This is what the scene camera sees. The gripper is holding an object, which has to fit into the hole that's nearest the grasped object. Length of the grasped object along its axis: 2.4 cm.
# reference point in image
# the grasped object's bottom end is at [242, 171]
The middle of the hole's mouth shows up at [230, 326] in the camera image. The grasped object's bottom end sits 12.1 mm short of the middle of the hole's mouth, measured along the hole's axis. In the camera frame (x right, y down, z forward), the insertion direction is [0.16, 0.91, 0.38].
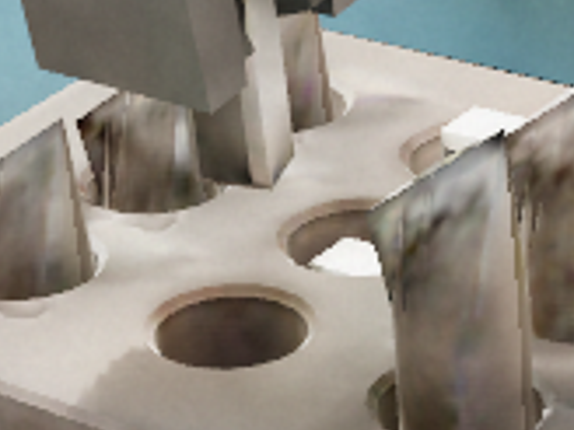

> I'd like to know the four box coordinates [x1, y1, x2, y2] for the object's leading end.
[190, 146, 295, 197]
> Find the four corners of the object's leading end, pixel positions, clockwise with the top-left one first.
[220, 146], [295, 155], [266, 197], [190, 188]
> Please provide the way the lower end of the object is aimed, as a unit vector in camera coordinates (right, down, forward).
[0.21, 0.86, 0.46]
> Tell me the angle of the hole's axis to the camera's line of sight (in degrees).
61
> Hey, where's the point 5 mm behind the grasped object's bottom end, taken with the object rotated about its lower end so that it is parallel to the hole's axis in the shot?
[237, 112]
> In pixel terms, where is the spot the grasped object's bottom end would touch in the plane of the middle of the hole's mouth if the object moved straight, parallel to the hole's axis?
[255, 311]
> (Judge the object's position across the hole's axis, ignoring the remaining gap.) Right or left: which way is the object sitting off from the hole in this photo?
right
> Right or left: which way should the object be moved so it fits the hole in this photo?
left
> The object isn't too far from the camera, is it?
Yes, it is.
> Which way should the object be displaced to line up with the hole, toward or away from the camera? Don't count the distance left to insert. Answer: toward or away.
toward
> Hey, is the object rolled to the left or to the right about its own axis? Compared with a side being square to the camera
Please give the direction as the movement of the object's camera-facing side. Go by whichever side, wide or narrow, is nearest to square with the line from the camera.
left
